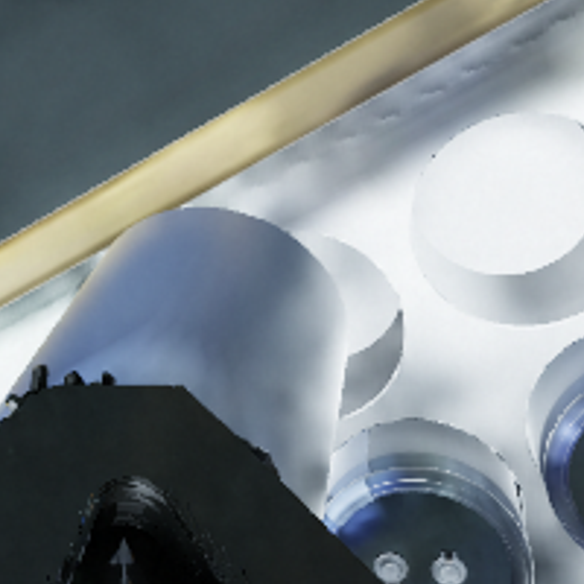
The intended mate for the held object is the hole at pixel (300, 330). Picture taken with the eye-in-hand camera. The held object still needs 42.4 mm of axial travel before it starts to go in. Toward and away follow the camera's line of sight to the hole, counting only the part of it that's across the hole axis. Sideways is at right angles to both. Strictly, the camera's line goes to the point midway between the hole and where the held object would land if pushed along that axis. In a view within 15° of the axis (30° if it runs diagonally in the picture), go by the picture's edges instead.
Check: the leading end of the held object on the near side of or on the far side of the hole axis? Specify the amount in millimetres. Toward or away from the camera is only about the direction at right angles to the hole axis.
near side, 12.1 mm
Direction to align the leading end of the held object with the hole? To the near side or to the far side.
far side
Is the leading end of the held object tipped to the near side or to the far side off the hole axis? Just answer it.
near side
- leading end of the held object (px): (217, 321)
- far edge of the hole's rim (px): (262, 413)
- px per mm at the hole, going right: 5.2
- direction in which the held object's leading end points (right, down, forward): [0.24, -0.44, 0.86]
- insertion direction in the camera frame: [0.23, -0.23, 0.95]
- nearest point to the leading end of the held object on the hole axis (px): (268, 428)
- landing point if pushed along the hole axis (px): (262, 248)
